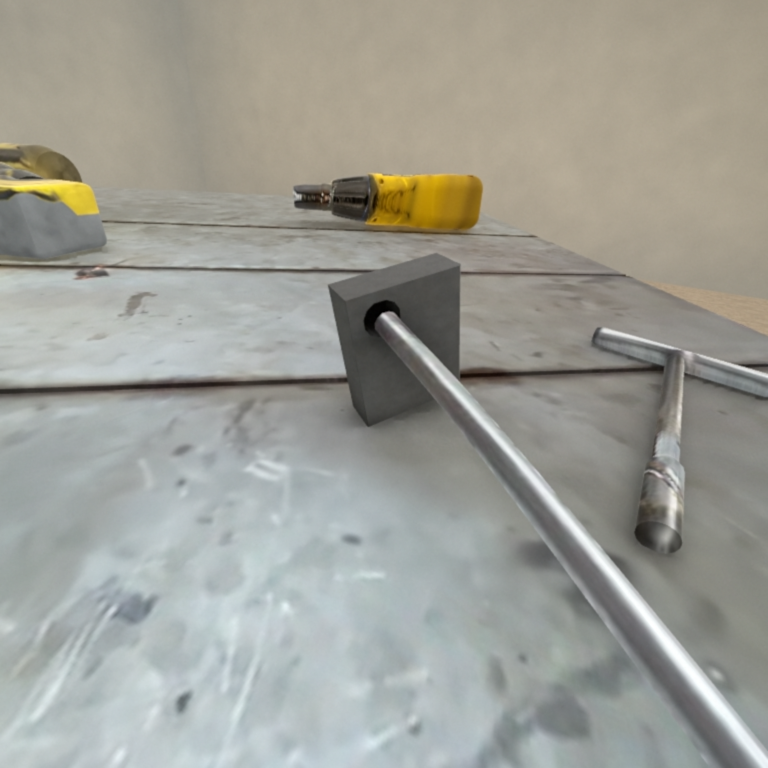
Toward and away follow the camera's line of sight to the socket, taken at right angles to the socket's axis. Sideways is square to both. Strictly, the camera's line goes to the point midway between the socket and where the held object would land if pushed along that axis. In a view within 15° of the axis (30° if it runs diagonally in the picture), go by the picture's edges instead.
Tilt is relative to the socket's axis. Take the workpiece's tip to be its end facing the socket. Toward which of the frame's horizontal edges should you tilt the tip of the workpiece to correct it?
Toward the bottom edge
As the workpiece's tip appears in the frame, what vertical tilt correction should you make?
Tip tilted down
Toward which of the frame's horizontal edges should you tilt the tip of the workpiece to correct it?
Toward the bottom edge
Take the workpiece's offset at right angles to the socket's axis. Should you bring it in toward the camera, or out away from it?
In toward the camera
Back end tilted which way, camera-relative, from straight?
Away from the camera.
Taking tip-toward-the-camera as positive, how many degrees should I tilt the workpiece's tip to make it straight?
-7 degrees
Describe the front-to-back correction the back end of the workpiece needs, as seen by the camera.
Leaning toward the camera
